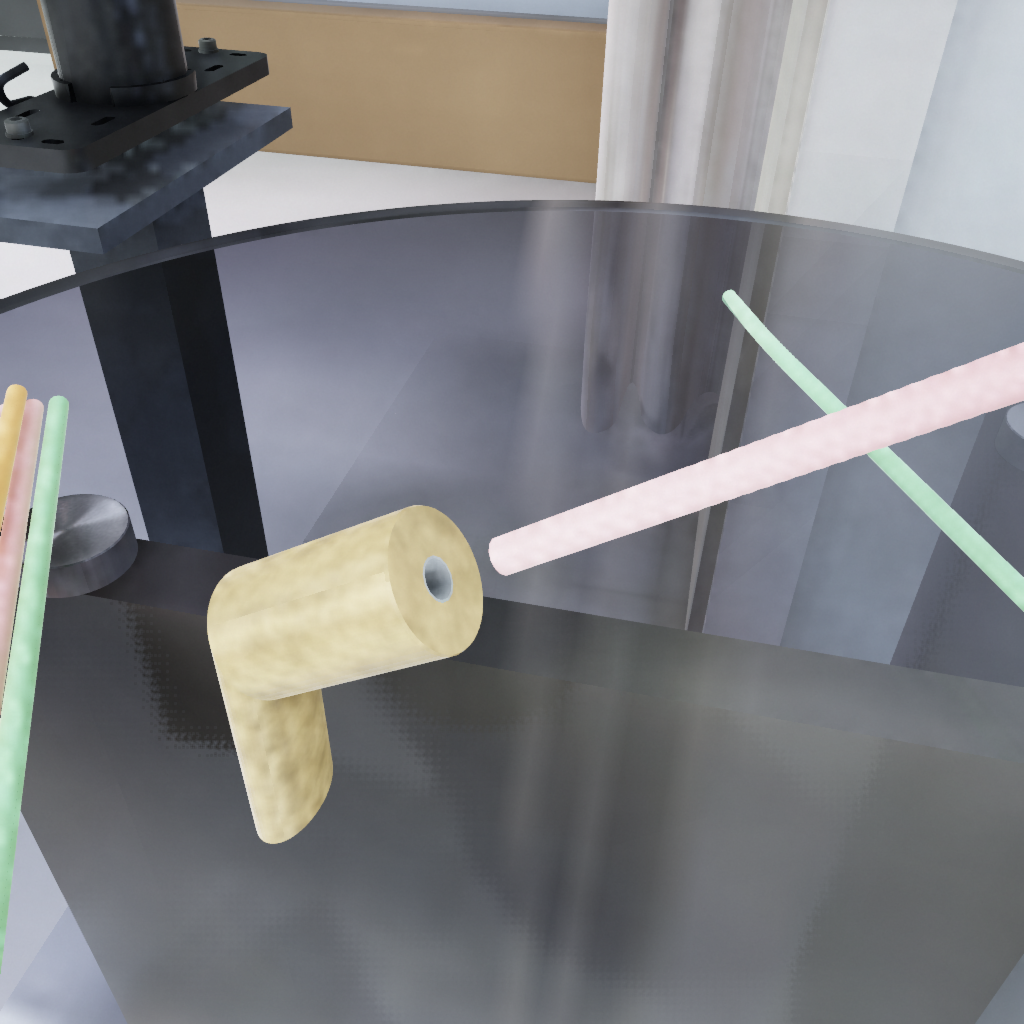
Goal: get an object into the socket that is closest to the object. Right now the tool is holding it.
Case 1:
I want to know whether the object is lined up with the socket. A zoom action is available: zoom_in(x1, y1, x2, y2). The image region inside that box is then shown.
zoom_in(330, 340, 700, 710)
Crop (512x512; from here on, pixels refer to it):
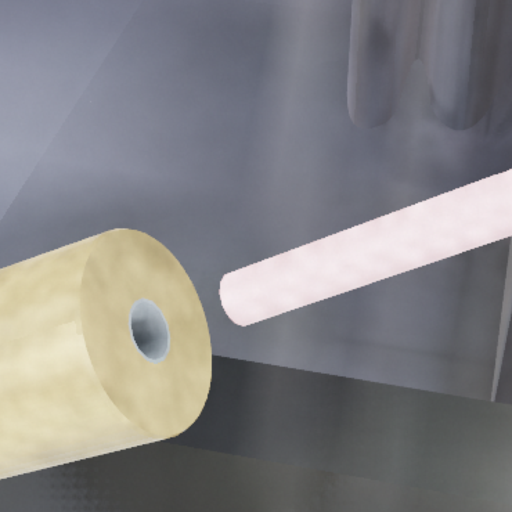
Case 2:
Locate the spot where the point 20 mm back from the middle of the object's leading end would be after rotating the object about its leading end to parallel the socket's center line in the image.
[401, 249]
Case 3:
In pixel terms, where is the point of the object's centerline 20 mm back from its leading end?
[394, 243]
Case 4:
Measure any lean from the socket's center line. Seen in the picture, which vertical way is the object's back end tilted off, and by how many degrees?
Up, 2°
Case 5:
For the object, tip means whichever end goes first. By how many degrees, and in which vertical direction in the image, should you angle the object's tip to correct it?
2° up
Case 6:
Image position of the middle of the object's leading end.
[237, 299]
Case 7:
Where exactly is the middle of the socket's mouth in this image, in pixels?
[149, 330]
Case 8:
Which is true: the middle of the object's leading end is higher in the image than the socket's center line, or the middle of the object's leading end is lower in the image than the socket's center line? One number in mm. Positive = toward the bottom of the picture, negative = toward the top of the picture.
-1
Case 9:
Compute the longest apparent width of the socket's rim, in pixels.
59
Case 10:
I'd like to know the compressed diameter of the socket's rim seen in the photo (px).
34
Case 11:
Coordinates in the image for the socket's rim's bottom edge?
[158, 359]
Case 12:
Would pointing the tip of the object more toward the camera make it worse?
No
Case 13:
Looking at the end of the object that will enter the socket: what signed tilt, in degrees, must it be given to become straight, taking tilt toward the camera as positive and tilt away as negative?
3°
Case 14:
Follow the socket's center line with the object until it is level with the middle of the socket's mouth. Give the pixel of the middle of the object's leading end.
[146, 326]
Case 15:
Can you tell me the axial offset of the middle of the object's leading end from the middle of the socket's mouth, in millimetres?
12
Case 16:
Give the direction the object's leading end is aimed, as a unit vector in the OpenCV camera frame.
[-0.79, 0.30, 0.54]
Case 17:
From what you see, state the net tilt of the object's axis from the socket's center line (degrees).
4
